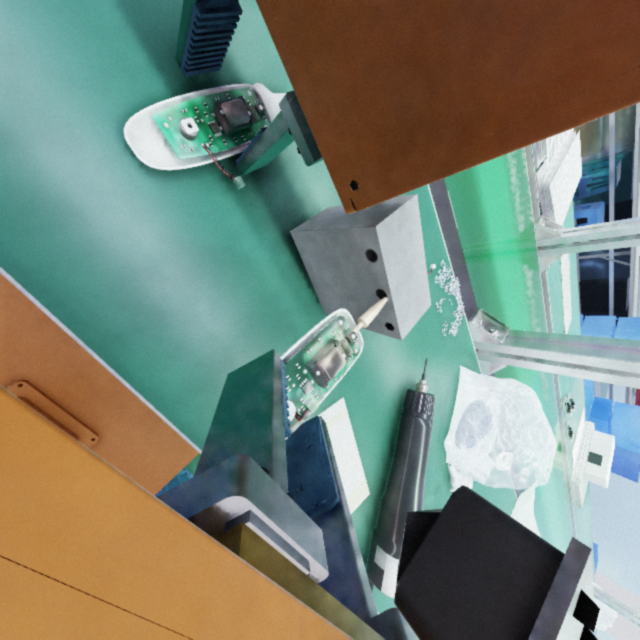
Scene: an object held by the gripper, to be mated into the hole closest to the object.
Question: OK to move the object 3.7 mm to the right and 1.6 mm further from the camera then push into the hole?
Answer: Not yet. That move goes the wrong way. Move the object 3.7 mm to the left and 1.6 mm further from the camera. Then push it straight in.
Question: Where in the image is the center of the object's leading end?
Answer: (385, 298)
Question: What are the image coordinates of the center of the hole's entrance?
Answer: (381, 294)
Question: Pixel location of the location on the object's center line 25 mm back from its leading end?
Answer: (361, 323)
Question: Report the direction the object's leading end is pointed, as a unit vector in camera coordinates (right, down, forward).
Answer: [0.66, -0.61, 0.44]
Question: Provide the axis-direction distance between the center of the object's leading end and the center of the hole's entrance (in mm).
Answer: 1.5
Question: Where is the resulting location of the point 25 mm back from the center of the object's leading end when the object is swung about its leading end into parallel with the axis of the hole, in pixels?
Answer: (361, 323)
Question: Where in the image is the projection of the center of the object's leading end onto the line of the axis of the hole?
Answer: (380, 295)
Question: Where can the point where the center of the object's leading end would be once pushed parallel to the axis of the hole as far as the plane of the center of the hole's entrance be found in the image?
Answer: (387, 297)
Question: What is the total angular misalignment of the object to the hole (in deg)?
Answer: 0.6
